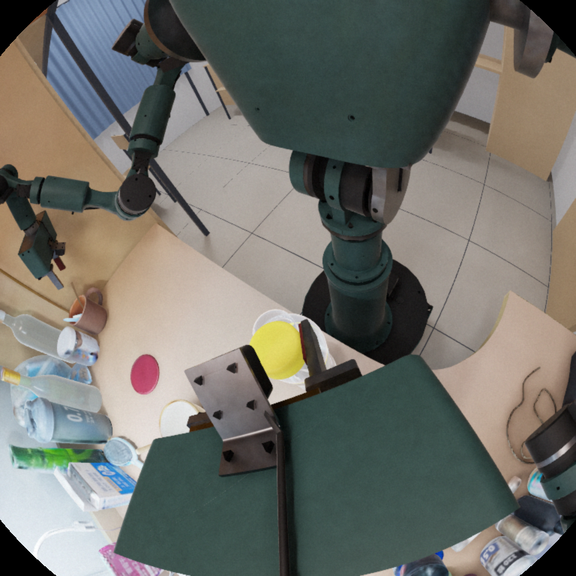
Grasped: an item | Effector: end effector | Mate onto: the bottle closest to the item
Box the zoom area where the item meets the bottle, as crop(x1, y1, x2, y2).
crop(190, 280, 380, 470)
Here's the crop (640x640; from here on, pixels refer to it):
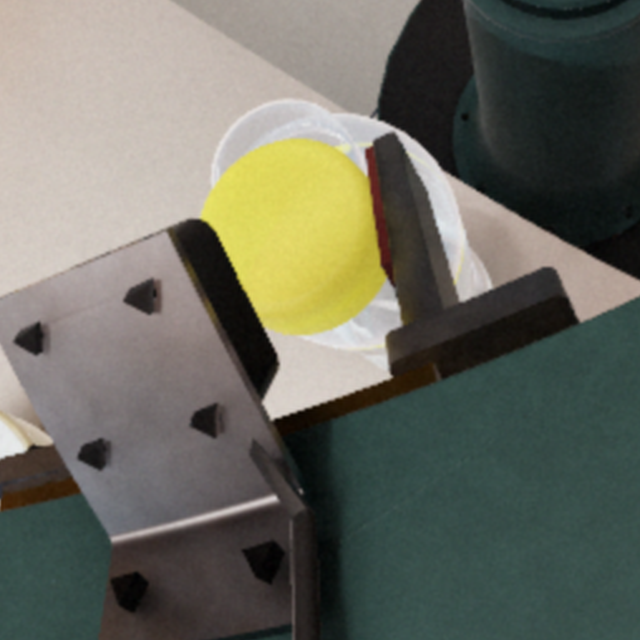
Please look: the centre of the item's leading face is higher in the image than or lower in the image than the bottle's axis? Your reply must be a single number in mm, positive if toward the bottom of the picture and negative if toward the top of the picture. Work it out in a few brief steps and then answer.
Leading end at [309, 247], bottle at [281, 169]
Gap along the axis ≈ 11.3 mm
Pushed straight on, it lands at [322, 258]
Its miss has a component of 91.8 px toward the bottom of the picture
Scale that way ≈ 4.03 px/mm
Offset = 91.8 / 4.03 = 22.8 mm
Final answer: 22.8
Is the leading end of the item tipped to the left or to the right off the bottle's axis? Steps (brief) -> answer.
Leading end at [309, 247]
10 mm back along its center line: [291, 233]
If it were straight, that would be at [296, 237]
The difference has a component of 5.4 px to the left
At about 4.57 px/mm, that's 5.4 / 4.57 = 1.2 mm
Its back end leans asin(1.2 / 10) = 7° that way, so its leading end points to the right
Final answer: right
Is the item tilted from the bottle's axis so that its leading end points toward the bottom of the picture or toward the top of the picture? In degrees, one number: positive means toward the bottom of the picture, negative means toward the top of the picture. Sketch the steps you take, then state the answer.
Leading end at [309, 247]
10 mm back along its center line: [291, 233]
If it were straight, that would be at [296, 237]
The difference has a component of 5.1 px toward the top of the picture
At about 4.59 px/mm, that's 5.1 / 4.59 = 1.1 mm
Its back end leans asin(1.1 / 10) = 6° that way, so its leading end points toward the bottom of the picture
Final answer: 6
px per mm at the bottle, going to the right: 3.9
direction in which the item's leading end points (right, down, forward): [0.36, 0.53, 0.77]
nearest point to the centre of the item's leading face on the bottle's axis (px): [266, 154]
